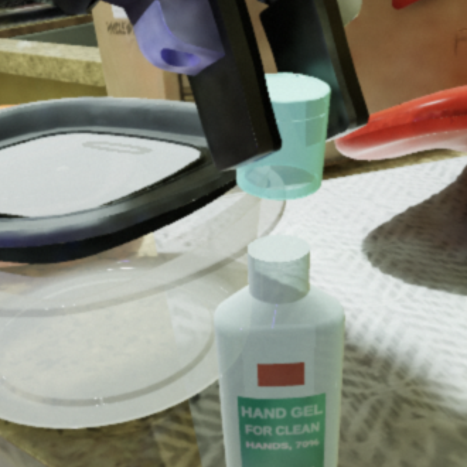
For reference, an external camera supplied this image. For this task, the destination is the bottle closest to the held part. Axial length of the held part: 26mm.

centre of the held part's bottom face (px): (278, 181)
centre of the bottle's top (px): (278, 247)
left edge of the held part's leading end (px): (236, 180)
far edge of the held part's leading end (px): (278, 164)
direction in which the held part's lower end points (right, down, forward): [-0.01, 0.82, 0.57]
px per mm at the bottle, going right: 3.6
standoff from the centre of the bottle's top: 19.4 mm
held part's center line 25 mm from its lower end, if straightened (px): (277, 85)
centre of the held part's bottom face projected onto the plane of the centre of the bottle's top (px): (280, 247)
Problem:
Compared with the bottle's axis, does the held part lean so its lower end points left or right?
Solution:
left
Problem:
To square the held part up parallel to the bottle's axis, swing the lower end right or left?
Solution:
right
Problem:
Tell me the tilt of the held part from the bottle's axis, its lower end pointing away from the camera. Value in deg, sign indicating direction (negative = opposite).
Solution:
6
